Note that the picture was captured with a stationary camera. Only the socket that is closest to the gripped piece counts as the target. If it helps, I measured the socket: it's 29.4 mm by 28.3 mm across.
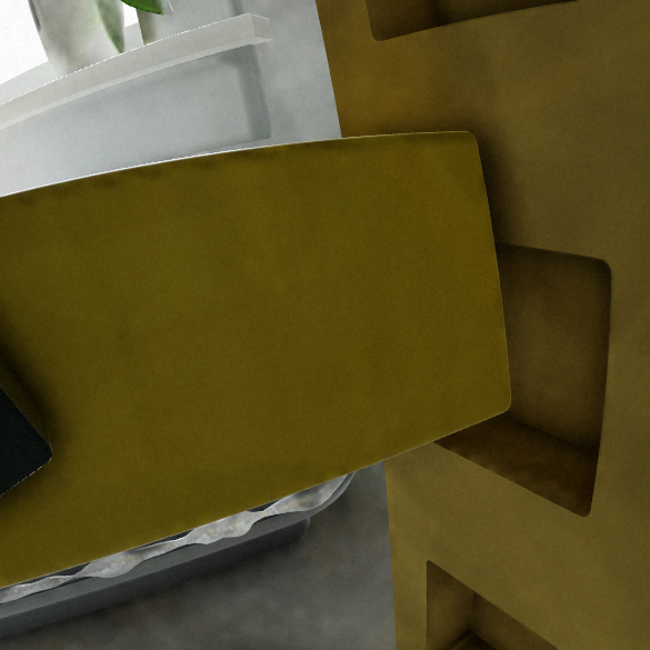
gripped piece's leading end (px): (420, 273)
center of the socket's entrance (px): (499, 368)
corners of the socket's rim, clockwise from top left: (403, 230), (611, 260), (588, 520), (421, 436)
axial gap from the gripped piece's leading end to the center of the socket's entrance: 3.5 mm
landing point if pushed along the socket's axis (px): (441, 266)
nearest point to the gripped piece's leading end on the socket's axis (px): (480, 378)
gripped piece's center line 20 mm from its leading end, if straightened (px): (273, 325)

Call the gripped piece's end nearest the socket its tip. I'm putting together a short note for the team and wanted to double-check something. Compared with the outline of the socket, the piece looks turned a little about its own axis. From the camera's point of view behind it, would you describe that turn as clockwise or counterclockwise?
Counterclockwise

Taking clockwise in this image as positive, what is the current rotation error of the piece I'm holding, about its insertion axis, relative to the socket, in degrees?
-9°

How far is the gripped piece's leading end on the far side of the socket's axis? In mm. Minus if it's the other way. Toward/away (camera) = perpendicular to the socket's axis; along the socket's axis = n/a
2.1

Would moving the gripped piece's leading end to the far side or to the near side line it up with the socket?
near side

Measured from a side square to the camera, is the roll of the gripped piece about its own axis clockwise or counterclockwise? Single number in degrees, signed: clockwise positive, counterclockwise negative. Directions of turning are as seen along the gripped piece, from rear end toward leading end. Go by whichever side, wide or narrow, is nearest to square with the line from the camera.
7

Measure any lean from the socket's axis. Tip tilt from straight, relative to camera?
4° toward the camera.

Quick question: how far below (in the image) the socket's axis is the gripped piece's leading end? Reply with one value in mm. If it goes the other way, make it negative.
-13.5

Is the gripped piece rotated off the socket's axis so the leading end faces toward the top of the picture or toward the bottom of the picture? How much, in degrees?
6° down

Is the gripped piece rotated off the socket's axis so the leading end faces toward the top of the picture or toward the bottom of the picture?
down
